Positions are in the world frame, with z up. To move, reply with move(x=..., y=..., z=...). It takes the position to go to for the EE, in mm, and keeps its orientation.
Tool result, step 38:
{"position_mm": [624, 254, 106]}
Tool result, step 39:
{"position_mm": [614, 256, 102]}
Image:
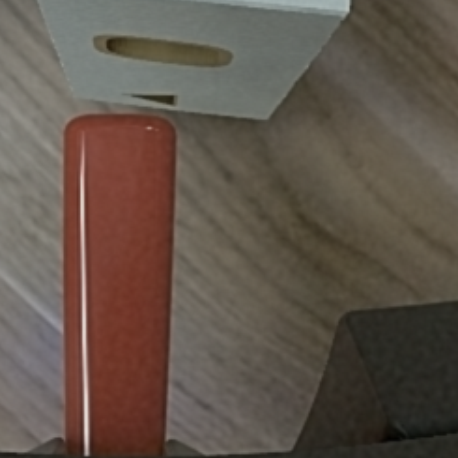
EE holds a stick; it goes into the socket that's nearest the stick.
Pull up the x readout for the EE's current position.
614
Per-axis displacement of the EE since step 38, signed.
[-10, 2, -4]
